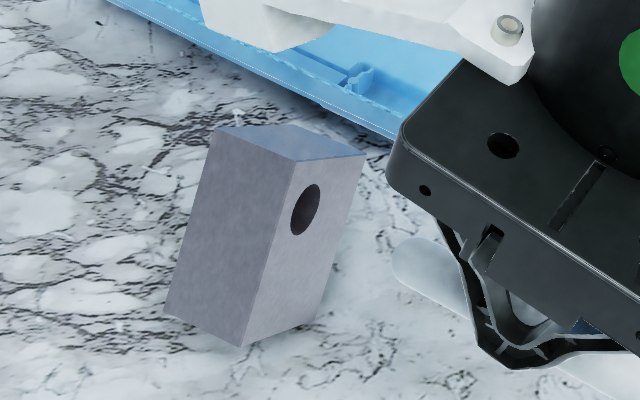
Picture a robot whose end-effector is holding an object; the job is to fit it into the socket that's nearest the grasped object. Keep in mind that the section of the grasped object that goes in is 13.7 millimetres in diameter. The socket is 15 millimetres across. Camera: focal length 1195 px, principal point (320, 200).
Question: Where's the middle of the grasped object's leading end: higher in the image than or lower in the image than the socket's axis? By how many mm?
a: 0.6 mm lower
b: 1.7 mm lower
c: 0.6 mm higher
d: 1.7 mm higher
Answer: a
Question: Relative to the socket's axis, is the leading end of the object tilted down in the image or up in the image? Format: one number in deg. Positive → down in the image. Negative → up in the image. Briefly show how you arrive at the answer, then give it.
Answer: Leading end at (395, 251)
50 mm back along its center line: (565, 338)
If it were straight, that would be at (570, 326)
The difference has a component of 12.9 px down in the image
At about 4.03 px/mm, that's 12.9 / 4.03 = 3.2 mm
Its rear end leans asin(3.2 / 50) = 4° that way, so its leading end points up in the image
Answer: -4
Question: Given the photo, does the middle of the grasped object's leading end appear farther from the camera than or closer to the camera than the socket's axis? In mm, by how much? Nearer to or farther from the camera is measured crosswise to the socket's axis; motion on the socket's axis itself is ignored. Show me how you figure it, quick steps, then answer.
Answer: Leading end at (395, 251), socket at (305, 209)
Gap along the axis ≈ 26.7 mm
Pushed straight in, it lands at (310, 214)
Its miss has a component of 6.6 px farther from the camera
Scale that way ≈ 1.47 px/mm
Offset = 6.6 / 1.47 = 4.5 mm
Answer: farther, 4.5 mm
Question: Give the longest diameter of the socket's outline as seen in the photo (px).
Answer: 55 px
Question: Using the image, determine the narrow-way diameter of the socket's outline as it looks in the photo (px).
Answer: 22 px
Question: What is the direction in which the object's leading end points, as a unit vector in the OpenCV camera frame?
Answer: [-0.82, -0.42, 0.40]
